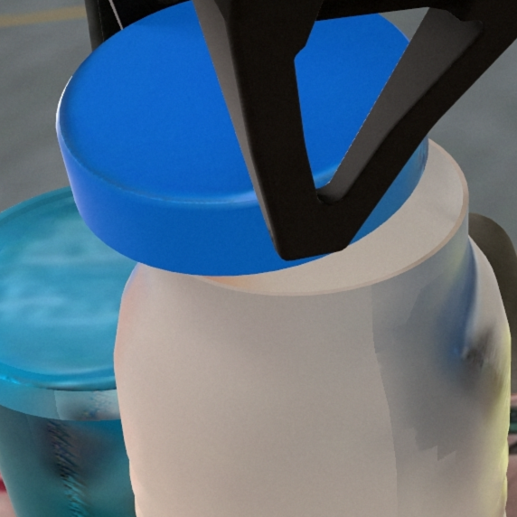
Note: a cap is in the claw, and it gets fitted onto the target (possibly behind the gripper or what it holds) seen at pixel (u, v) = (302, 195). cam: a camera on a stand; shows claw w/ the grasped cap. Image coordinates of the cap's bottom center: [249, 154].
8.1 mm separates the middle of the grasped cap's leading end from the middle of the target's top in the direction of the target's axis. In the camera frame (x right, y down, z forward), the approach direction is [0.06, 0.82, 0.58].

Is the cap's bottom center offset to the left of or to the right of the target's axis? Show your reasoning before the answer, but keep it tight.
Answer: Bottom at [249, 154], target at [302, 195]
Gap along the axis ≈ 8.1 mm
Pushed straight on, it lands at [251, 185]
Its miss has a component of 49.6 px to the left
Scale that way ≈ 4.56 px/mm
Offset = 49.6 / 4.56 = 10.9 mm
Final answer: left
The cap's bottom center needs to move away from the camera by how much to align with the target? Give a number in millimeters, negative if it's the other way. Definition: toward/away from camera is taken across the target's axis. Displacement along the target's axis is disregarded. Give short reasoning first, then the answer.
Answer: Bottom at [249, 154], target at [302, 195]
Gap along the axis ≈ 8.1 mm
Pushed straight on, it lands at [251, 185]
Its miss has a component of 13.7 px further from the camera
Scale that way ≈ 2.5 px/mm
Offset = 13.7 / 2.5 = 5.5 mm
Final answer: -5.5
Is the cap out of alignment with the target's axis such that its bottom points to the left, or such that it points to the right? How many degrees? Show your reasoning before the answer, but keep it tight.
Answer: Bottom at [249, 154]
10 mm back along its center line: [242, 117]
If it were straight, that would be at [245, 115]
The difference has a component of 3.3 px to the left
At about 4.68 px/mm, that's 3.3 / 4.68 = 0.7 mm
Its tail end leans asin(0.7 / 10) = 4° that way, so its bottom points to the right
Final answer: right, 4°
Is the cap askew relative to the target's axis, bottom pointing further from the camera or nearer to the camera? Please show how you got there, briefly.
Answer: If it were straight, the cap would be seen about 58° from end-on
It's seen about 53° from end-on
Its tail end leans 58 - 53 = 5° nearer to the camera, so its bottom points further from the camera
Final answer: further
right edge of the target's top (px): [468, 183]
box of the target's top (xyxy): [139, 111, 468, 295]
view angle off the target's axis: 56°
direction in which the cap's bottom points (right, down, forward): [0.12, 0.75, 0.65]
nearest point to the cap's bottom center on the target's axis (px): [300, 164]
